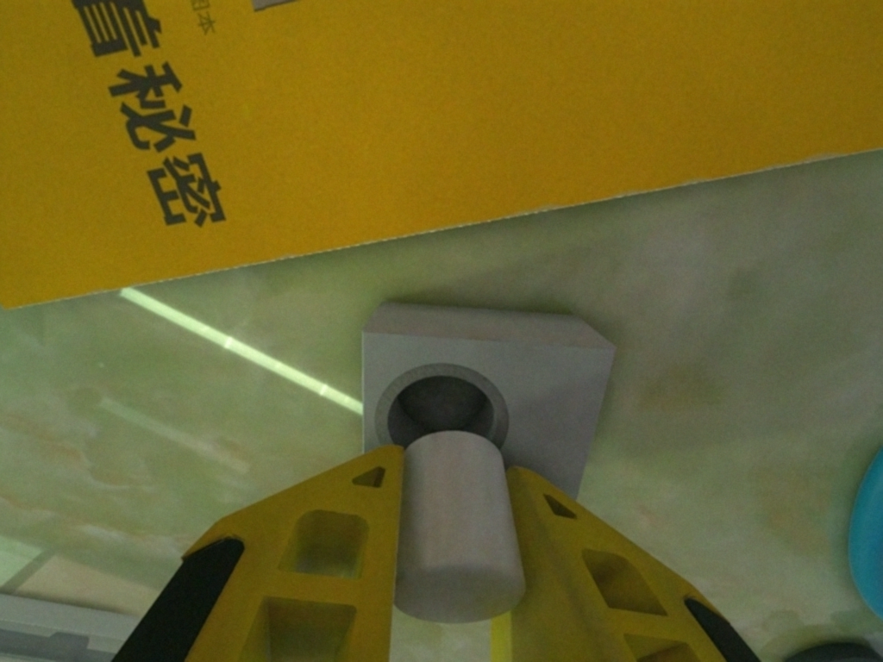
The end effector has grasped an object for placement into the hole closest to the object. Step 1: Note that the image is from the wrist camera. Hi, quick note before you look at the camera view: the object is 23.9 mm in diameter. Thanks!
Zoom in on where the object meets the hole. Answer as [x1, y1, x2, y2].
[270, 320, 590, 640]
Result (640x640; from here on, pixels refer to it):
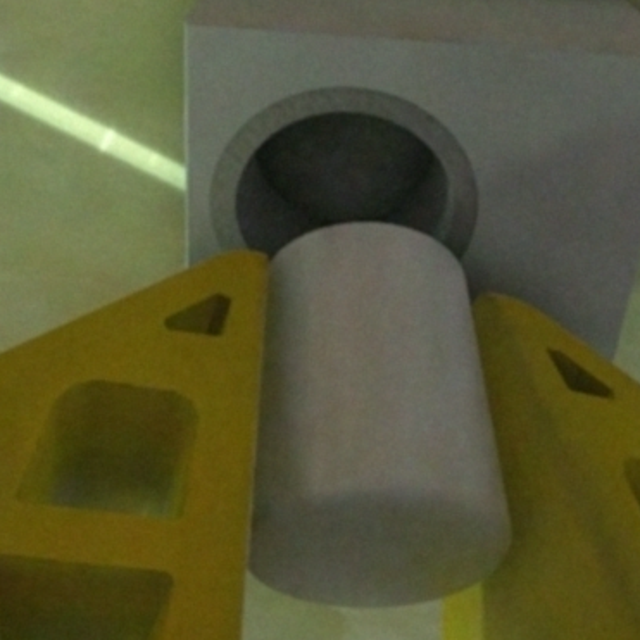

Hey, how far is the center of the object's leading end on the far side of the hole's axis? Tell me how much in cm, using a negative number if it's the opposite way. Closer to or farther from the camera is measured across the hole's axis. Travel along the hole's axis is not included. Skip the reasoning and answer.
+0.9

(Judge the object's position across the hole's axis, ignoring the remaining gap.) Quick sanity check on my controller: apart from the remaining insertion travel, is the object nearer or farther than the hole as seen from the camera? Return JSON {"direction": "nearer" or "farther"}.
{"direction": "farther"}

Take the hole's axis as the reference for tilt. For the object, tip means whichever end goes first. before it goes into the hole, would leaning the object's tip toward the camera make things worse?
yes

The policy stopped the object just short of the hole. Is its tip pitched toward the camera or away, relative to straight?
Its tip is pitched toward the camera.

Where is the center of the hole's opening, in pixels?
x=343, y=209

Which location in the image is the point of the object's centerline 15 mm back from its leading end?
x=367, y=424

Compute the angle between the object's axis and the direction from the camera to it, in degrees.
54

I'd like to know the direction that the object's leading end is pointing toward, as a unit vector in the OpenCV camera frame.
[-0.01, -0.53, 0.85]

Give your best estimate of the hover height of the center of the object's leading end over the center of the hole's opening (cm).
0.3

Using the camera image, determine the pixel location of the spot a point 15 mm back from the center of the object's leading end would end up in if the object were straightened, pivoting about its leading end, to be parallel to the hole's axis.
x=366, y=402

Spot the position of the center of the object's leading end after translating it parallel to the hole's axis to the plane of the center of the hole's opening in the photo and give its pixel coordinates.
x=362, y=274
